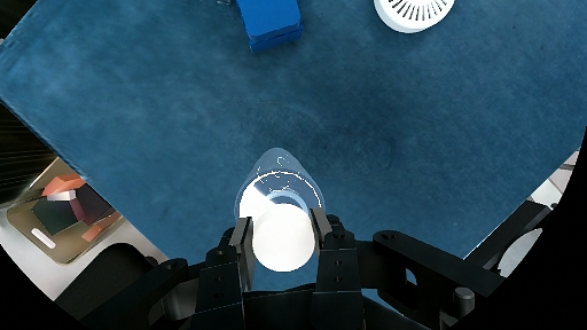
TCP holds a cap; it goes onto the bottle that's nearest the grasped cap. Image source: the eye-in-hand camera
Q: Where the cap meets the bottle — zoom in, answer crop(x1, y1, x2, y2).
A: crop(210, 170, 330, 290)
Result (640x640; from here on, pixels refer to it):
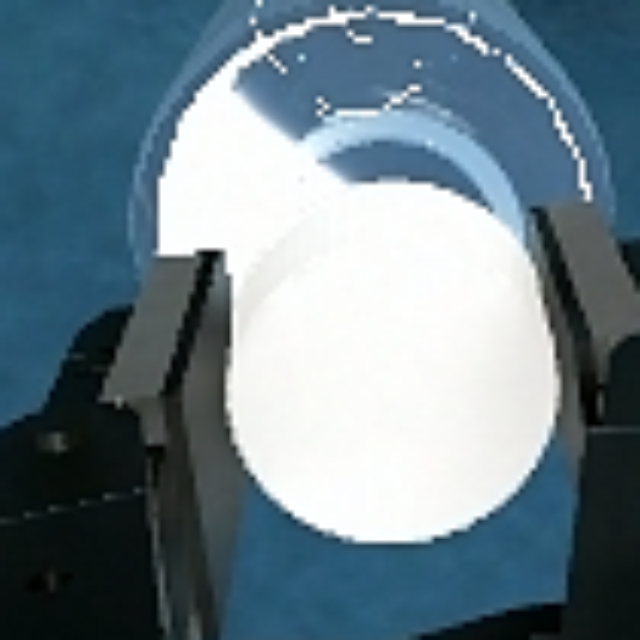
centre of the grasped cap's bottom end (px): (389, 329)
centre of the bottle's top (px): (385, 253)
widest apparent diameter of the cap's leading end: 316 px
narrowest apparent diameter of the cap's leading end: 290 px
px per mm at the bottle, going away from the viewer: 8.8
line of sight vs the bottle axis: 16°
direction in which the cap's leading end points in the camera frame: [-0.06, -0.23, 0.97]
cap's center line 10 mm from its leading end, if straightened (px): (391, 363)
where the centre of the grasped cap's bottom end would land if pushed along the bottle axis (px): (387, 282)
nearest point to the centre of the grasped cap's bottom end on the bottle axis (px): (388, 298)

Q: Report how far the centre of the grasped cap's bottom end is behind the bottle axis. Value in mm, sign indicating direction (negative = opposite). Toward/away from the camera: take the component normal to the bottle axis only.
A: 3.3

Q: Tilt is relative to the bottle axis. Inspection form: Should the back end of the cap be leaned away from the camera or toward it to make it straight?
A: The back end should be leaned 7° toward the camera.

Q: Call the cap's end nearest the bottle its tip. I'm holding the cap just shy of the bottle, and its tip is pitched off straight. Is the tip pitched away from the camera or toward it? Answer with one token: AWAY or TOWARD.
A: TOWARD
